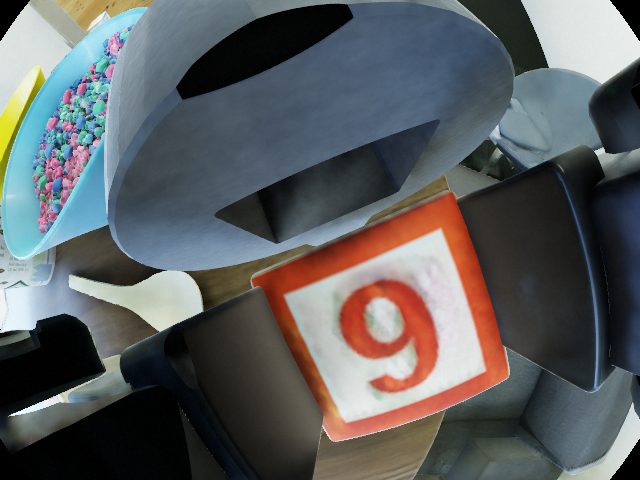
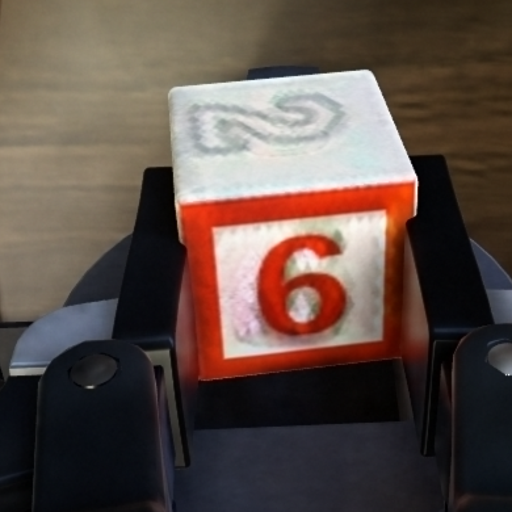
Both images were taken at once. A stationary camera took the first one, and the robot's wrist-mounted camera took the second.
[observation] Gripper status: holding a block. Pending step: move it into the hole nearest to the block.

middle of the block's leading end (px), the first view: [352, 234]
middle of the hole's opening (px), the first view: [335, 198]
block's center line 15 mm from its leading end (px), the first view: [383, 310]
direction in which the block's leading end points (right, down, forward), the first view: [-0.39, -0.92, 0.06]
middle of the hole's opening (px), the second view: [291, 335]
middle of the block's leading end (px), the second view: [290, 302]
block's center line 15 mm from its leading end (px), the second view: [287, 218]
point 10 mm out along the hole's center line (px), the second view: [290, 288]
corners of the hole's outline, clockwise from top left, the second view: [187, 261], [392, 254], [416, 423], [173, 430]
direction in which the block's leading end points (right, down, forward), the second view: [0.03, 0.83, 0.56]
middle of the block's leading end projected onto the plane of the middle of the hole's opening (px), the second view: [291, 337]
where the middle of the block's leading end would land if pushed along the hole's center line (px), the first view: [335, 197]
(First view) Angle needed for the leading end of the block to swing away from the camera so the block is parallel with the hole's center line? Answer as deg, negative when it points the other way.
6
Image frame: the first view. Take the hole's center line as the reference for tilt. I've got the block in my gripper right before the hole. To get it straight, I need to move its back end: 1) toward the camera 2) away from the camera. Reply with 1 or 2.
1
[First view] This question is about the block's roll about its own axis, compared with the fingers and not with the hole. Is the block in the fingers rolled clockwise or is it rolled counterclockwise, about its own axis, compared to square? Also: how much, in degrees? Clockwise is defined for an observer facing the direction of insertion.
6 degrees counterclockwise
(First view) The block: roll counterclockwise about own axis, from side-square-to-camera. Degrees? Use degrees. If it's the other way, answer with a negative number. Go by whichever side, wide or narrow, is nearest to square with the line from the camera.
1
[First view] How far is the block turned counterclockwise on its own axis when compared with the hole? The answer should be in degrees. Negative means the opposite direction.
6
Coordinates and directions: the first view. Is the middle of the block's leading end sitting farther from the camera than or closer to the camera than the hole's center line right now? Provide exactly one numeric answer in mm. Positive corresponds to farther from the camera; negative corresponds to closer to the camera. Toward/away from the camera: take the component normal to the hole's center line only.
-0.4
